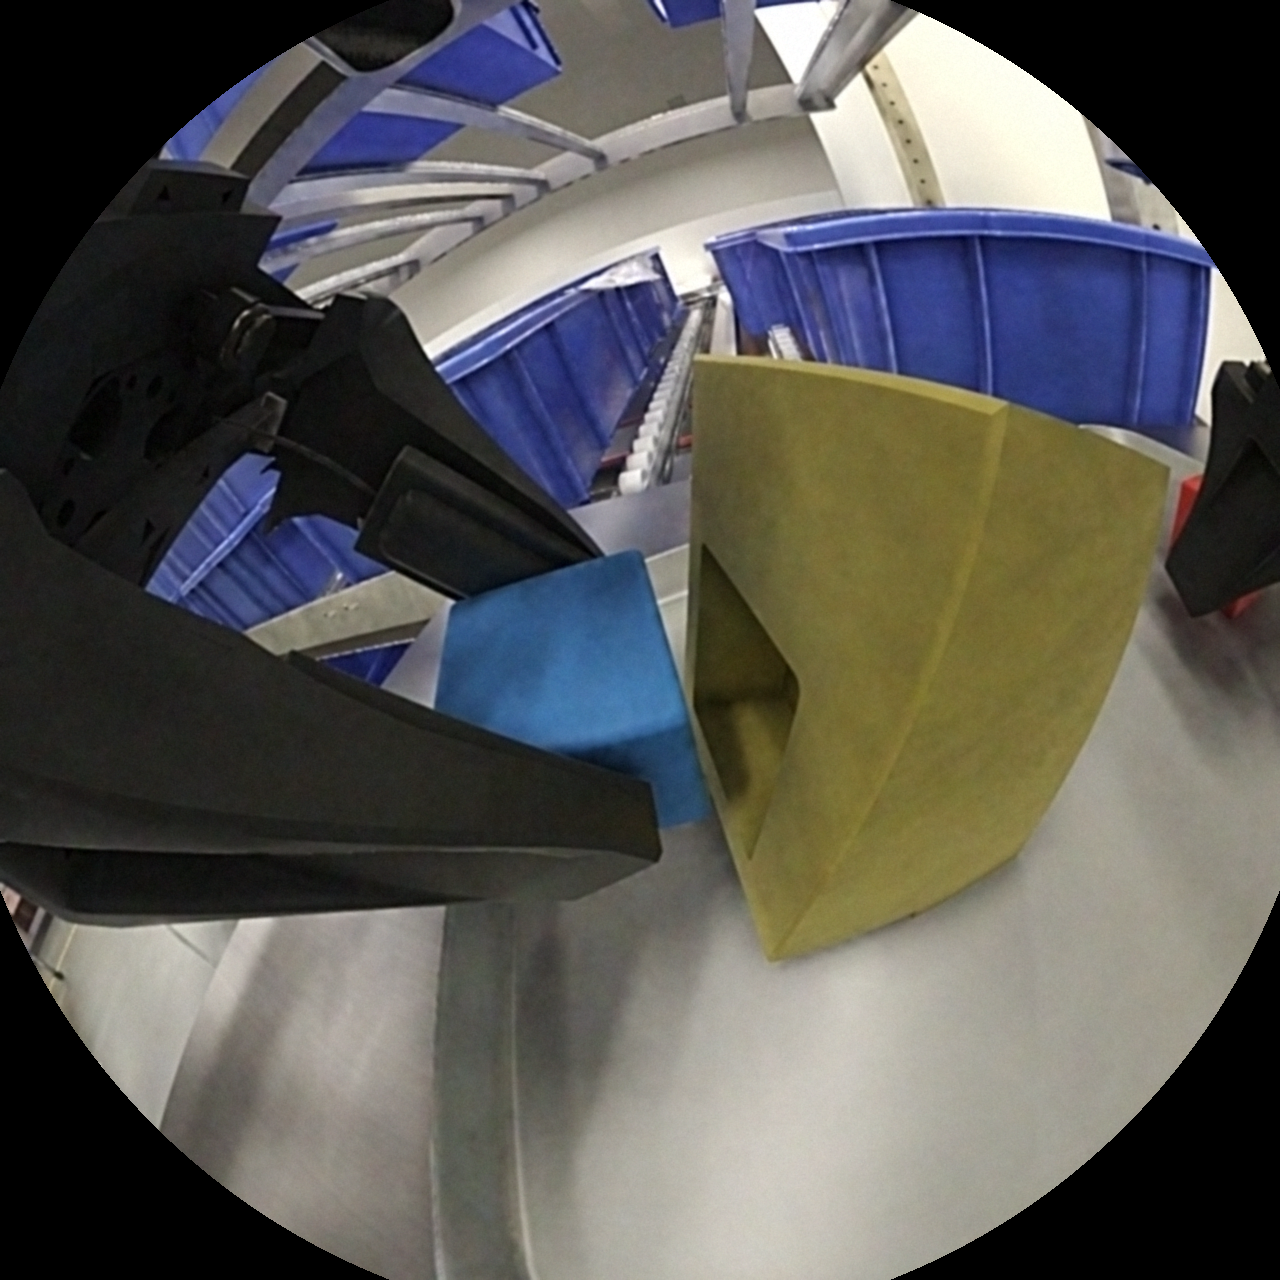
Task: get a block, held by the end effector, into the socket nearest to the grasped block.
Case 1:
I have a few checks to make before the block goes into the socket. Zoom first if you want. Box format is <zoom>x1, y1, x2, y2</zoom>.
<zoom>360, 450, 1030, 1120</zoom>
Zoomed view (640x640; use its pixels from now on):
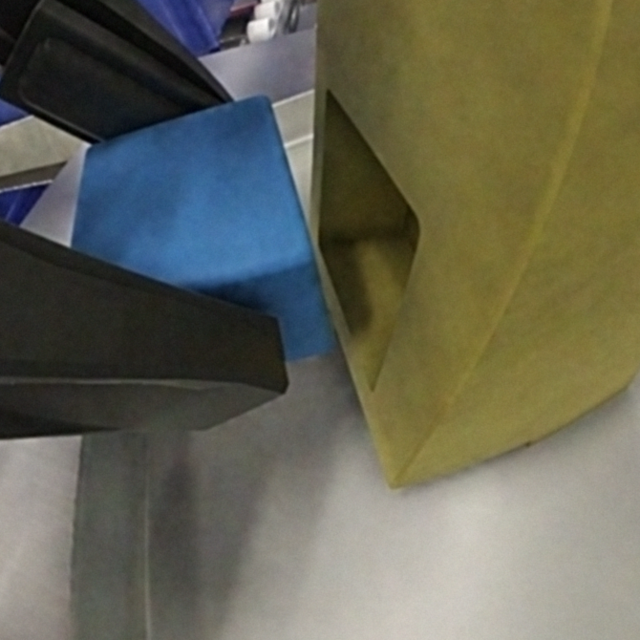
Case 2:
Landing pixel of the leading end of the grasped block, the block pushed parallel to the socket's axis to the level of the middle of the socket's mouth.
[344, 219]
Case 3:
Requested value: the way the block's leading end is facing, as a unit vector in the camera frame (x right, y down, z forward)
[0.96, -0.26, -0.04]
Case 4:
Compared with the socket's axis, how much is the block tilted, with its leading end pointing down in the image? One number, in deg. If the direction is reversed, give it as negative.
-8
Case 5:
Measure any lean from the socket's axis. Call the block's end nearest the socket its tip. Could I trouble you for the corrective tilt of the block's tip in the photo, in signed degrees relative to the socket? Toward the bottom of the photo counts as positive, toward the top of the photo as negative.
+8°
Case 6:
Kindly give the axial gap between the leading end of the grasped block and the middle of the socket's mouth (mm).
8 mm
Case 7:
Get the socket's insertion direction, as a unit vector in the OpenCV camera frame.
[0.99, -0.11, 0.12]
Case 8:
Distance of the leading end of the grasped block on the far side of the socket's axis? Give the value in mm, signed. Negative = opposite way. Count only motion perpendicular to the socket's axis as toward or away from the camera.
3
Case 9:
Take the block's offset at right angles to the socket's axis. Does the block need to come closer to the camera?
Yes.
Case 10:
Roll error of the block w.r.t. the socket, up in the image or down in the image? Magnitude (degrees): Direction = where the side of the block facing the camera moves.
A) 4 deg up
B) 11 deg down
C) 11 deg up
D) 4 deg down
B
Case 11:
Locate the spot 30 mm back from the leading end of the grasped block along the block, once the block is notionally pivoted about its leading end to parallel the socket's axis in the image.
[139, 243]
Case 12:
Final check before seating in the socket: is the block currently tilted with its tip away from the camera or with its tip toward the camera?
It is tilted with its tip 10° toward the camera.
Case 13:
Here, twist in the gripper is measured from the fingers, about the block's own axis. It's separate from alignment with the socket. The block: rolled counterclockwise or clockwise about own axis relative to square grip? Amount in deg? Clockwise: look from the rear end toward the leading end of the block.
clockwise, 1 deg
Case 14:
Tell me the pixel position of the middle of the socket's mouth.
[352, 237]
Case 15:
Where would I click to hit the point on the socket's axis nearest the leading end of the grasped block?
[310, 243]
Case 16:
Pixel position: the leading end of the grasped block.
[304, 224]
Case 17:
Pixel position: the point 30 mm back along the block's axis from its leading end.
[150, 264]
